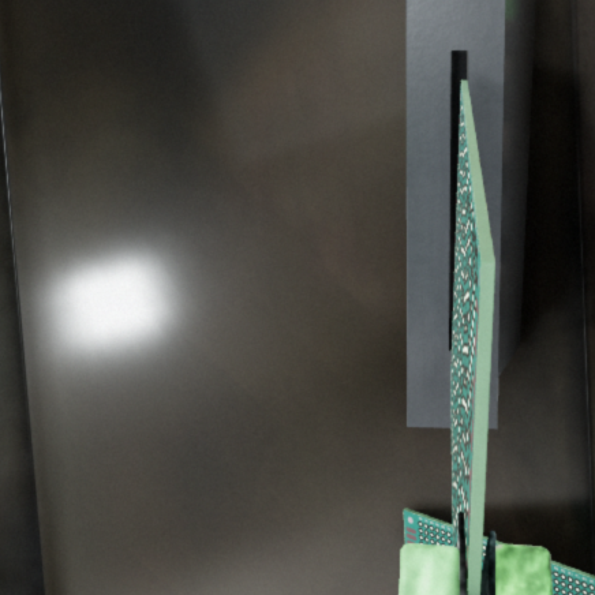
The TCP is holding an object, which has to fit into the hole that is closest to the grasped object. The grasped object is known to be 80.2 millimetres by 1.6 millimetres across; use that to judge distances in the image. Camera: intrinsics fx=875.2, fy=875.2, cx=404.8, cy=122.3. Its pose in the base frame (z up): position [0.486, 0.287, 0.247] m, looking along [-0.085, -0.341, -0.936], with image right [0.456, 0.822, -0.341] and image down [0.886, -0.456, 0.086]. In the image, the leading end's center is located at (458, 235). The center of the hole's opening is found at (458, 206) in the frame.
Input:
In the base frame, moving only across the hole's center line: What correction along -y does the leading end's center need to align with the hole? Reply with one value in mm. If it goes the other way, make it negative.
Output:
-2.2

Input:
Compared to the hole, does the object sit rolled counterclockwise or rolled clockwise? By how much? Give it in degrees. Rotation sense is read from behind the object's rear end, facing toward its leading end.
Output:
clockwise, 1 degree

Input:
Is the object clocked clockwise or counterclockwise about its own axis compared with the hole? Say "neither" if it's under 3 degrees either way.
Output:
neither

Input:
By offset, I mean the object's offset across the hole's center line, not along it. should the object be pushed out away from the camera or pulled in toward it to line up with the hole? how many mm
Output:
pulled in toward the camera, 4.3 mm

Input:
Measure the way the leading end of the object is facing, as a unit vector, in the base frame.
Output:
[-0.25, -0.20, -0.95]

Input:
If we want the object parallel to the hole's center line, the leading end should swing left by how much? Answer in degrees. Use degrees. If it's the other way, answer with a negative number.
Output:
0

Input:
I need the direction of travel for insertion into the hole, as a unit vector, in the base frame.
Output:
[-0.24, -0.21, -0.95]

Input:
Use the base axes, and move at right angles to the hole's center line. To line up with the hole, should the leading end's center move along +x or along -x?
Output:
-x

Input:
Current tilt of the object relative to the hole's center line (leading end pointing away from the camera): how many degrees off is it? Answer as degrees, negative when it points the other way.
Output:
-1
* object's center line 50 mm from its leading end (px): (462, 321)
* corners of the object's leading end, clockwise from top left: (460, 80), (467, 80), (456, 379), (450, 379)
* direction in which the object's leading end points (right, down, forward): [0.04, -0.22, 0.98]
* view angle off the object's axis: 20 degrees
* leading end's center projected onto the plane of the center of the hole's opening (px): (458, 221)
